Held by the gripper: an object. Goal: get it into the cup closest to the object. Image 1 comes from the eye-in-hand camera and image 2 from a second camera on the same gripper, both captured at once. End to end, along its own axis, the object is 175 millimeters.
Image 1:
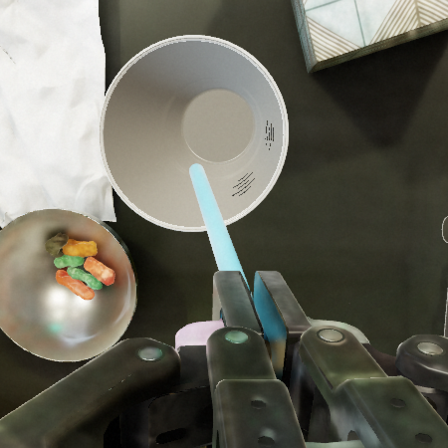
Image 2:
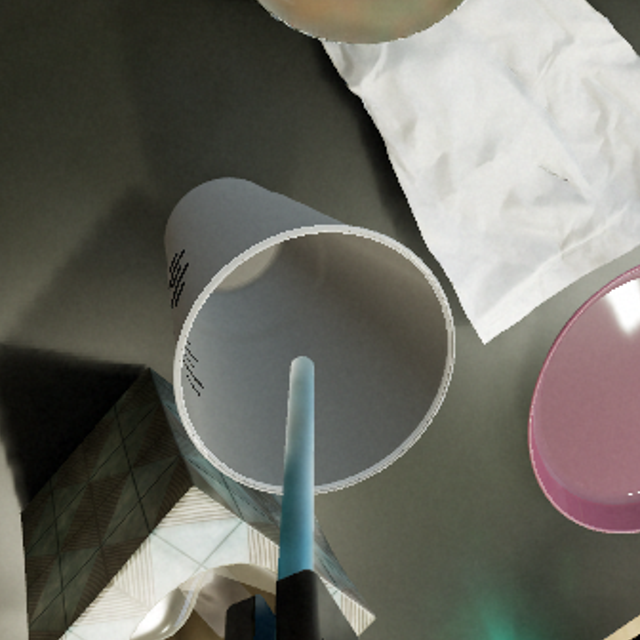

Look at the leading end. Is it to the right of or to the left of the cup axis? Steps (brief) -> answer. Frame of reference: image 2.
Leading end at [302, 366], cup at [320, 368]
Gap along the axis ≈ 20.0 mm
Pushed straight in, it lands at [286, 342]
Its miss has a component of 33.0 px left
Scale that way ≈ 2.97 px/mm
Offset = 33.0 / 2.97 = 11.1 mm
Final answer: left
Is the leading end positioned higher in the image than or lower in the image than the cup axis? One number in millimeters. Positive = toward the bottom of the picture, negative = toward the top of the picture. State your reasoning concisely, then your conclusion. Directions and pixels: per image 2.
Leading end at [302, 366], cup at [320, 368]
Gap along the axis ≈ 20.0 mm
Pushed straight in, it lands at [286, 342]
Its miss has a component of 30.0 px toward the top of the picture
Scale that way ≈ 2.79 px/mm
Offset = 30.0 / 2.79 = 10.8 mm
Final answer: -10.8
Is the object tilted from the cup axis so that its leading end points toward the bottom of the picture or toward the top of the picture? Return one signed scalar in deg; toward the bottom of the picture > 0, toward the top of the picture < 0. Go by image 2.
4
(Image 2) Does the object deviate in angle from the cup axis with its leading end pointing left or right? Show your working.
Leading end at [302, 366]
50 mm back along its center line: [300, 429]
If it were straight, that would be at [351, 437]
The difference has a component of 49.8 px left
At about 3.7 px/mm, that's 49.8 / 3.7 = 13.5 mm
Its back end leans asin(13.5 / 50) = 16° that way, so its leading end points right
Final answer: right
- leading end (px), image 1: [196, 170]
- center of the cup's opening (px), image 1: [190, 137]
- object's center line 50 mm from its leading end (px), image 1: [207, 204]
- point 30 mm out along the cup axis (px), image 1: [182, 140]
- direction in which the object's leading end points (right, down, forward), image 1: [-0.06, -0.45, 0.89]
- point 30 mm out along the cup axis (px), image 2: [347, 405]
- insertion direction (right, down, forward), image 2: [-0.32, -0.53, 0.78]
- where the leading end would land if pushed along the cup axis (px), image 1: [200, 166]
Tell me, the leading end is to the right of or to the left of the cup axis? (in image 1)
right
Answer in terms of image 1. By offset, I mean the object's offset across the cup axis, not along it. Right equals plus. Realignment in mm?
-5.4 mm
